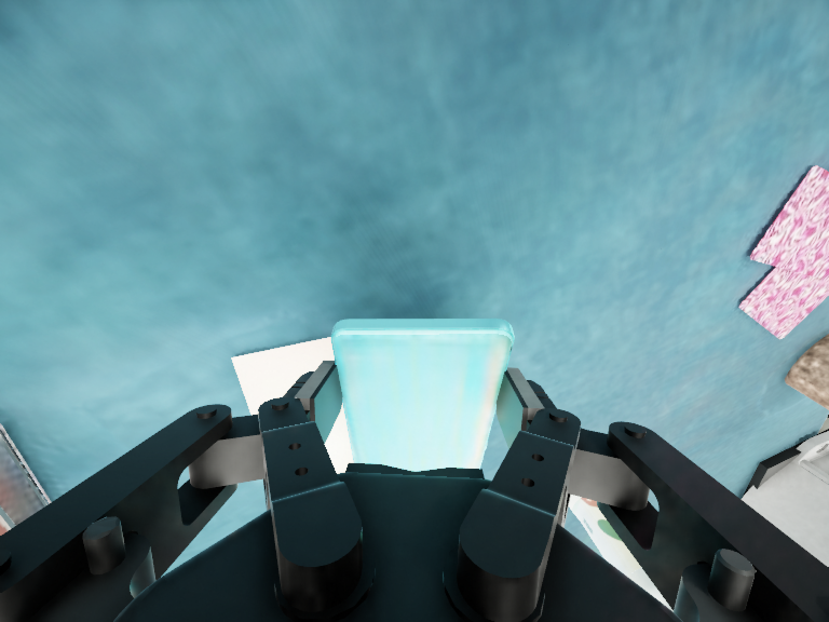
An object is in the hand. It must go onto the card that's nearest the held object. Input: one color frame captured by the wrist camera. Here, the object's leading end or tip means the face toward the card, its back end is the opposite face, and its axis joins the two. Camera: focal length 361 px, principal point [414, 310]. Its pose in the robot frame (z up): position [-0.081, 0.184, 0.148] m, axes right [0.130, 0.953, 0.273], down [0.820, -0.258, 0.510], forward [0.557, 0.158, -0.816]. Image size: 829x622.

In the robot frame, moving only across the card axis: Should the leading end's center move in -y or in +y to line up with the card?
-y

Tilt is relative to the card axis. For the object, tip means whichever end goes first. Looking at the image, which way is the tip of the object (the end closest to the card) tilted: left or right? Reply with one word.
right

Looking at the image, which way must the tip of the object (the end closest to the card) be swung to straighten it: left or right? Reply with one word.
left

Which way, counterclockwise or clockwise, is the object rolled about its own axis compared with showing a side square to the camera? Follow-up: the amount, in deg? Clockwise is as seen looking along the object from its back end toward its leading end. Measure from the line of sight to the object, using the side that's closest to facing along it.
1.0 degrees counterclockwise
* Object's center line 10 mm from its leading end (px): [414, 447]

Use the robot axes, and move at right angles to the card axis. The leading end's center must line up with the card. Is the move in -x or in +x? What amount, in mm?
21.0 mm +x
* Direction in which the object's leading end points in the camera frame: [0.04, -0.68, 0.73]
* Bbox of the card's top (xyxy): [218, 318, 425, 524]

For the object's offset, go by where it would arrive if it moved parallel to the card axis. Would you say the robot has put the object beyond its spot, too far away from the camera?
No
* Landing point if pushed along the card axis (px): [401, 391]

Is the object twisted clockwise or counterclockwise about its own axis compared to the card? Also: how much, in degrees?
0.6 degrees clockwise
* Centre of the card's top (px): [346, 435]

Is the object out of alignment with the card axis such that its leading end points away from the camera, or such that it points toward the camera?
Toward

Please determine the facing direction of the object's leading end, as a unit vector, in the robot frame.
[-0.15, 0.33, -0.93]
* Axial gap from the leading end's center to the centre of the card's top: 27.0 mm
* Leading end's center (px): [414, 428]

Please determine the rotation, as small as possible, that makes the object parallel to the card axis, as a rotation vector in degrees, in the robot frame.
[-19, -9, 0]
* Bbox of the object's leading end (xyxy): [333, 317, 510, 490]
